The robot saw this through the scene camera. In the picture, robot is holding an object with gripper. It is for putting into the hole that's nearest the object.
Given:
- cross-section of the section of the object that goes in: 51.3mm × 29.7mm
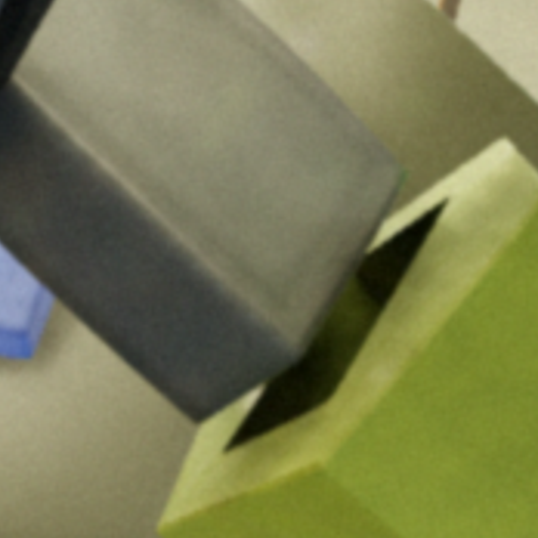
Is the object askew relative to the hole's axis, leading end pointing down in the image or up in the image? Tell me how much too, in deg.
up, 1 deg
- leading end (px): (313, 296)
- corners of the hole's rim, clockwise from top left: (347, 266), (453, 192), (330, 400), (217, 458)
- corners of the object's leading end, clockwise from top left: (318, 252), (417, 175), (305, 364), (197, 432)
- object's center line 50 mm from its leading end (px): (91, 82)
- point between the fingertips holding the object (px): (24, 40)
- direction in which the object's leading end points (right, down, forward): [0.69, 0.68, 0.25]
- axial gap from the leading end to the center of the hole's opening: 6.7 mm
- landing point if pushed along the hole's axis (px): (341, 324)
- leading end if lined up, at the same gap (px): (312, 292)
